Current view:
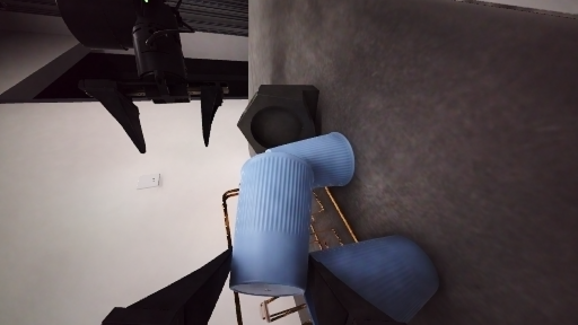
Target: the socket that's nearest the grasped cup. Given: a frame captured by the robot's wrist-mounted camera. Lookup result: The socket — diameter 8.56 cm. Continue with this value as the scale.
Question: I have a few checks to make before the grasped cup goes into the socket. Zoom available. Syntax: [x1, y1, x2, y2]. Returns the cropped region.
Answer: [70, 0, 370, 300]
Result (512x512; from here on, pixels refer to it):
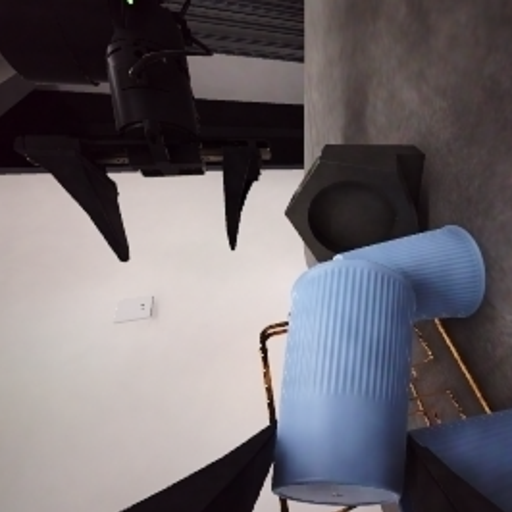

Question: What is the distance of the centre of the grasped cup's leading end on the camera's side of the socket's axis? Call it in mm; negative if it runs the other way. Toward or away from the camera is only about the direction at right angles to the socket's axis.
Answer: +7.8

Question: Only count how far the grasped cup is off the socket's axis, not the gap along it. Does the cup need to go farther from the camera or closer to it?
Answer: Farther from the camera, by 7.8 mm.

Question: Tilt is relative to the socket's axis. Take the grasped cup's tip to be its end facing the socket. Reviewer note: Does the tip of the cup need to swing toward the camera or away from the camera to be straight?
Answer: The tip needs to swing 2.4° away from the camera.

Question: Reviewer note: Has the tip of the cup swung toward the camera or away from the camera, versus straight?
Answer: The tip has swung 2.4° toward the camera.

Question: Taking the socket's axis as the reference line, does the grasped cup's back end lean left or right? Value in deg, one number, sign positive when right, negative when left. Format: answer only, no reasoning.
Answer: +1.0

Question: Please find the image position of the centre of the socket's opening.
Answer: (352, 222)

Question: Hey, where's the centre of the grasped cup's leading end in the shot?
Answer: (353, 303)

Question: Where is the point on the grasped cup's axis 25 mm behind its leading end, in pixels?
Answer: (351, 334)

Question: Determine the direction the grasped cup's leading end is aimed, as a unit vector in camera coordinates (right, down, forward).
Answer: [0.02, -0.71, 0.70]

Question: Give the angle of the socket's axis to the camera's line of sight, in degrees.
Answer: 33.2

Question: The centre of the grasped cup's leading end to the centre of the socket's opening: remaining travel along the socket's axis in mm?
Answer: Hard to tell at this size: probably 94 to 125 mm. A closer look would help.

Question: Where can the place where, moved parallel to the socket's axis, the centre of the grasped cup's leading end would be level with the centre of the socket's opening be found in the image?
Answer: (362, 217)

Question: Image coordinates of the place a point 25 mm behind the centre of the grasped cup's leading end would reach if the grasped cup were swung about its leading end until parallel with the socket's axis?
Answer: (350, 333)
